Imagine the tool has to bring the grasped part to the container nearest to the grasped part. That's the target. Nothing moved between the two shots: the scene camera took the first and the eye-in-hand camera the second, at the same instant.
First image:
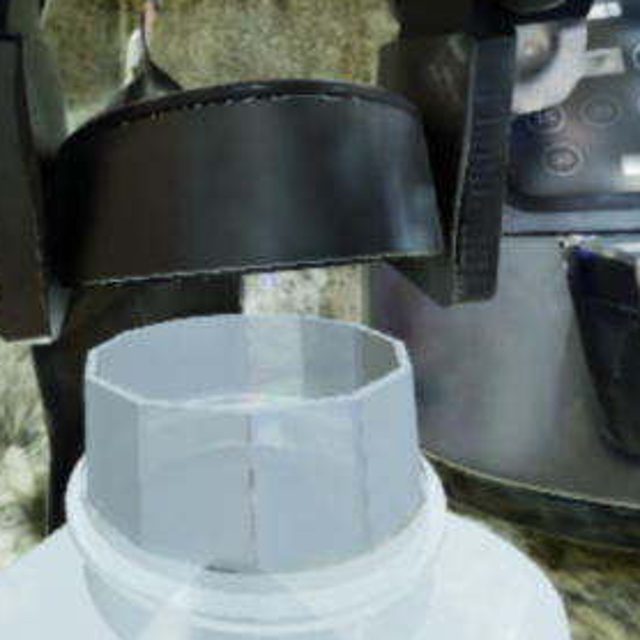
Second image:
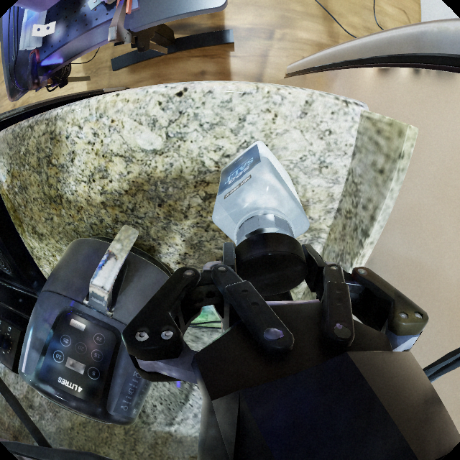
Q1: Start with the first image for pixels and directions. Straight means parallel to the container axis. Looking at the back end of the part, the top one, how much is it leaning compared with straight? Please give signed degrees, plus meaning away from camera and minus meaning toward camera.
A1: +8°

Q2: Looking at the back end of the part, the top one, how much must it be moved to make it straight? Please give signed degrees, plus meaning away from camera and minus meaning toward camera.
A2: -8°

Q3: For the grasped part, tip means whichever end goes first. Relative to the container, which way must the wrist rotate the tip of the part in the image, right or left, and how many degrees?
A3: Left, 3 degrees

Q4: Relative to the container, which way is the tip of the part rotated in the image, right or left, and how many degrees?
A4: Right, 3 degrees

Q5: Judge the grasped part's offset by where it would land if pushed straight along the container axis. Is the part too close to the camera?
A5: Yes.

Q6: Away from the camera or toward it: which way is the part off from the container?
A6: toward

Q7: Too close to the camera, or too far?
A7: Too close.

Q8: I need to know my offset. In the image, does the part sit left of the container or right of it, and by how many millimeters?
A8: Right of it, 1.1 mm

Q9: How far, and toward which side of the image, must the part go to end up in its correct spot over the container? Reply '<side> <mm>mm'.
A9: left 1.1mm
